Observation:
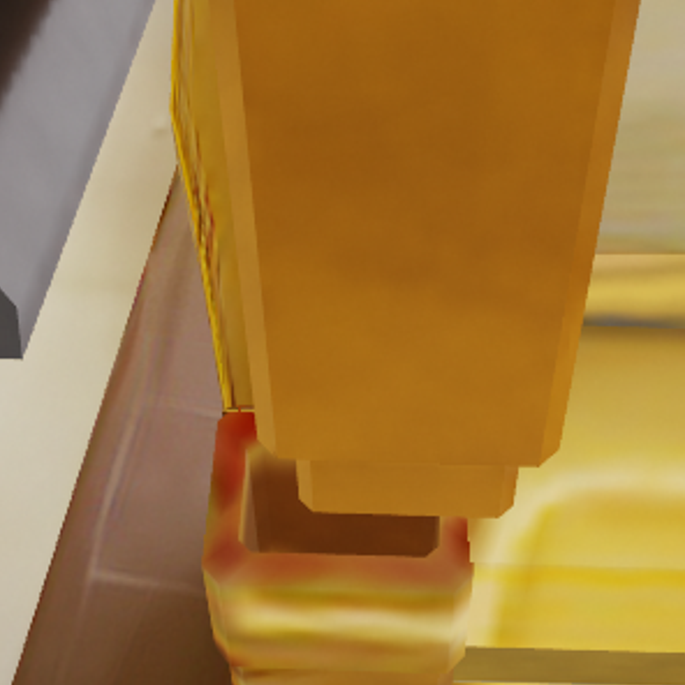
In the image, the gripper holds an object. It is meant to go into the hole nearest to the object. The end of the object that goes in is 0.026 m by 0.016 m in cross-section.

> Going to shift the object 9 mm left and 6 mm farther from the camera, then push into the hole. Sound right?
Yes. It's already straight, so go ahead.
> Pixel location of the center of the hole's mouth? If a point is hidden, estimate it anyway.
(341, 494)
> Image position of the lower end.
(407, 453)
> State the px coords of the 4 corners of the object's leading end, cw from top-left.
(307, 391), (510, 398), (513, 518), (298, 511)
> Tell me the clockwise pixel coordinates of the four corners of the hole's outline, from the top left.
(247, 434), (441, 440), (441, 559), (236, 552)
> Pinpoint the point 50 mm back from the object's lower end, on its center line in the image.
(415, 221)
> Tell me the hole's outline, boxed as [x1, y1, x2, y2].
[236, 434, 441, 559]
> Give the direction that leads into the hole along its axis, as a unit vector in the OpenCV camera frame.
[-0.01, 0.69, 0.72]
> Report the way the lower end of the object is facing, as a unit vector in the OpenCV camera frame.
[-0.01, 0.68, 0.73]
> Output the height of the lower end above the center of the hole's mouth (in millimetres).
23 mm
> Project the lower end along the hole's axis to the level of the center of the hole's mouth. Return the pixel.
(403, 535)
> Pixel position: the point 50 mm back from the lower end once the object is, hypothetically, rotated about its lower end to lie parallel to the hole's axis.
(418, 214)
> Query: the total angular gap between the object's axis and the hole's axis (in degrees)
1.0°
